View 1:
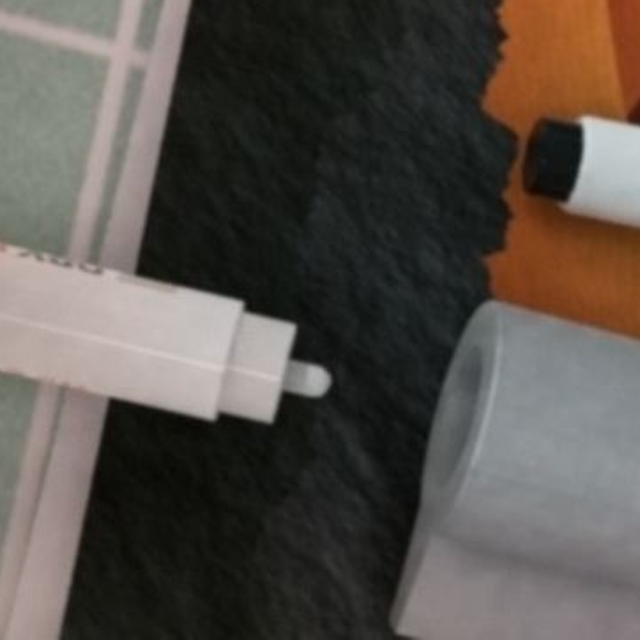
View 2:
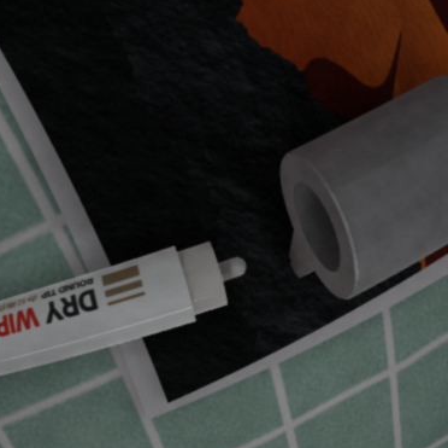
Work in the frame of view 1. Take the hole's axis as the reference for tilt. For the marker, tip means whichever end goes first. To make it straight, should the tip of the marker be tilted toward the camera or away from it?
The tip should be tilted 9° away from the camera.
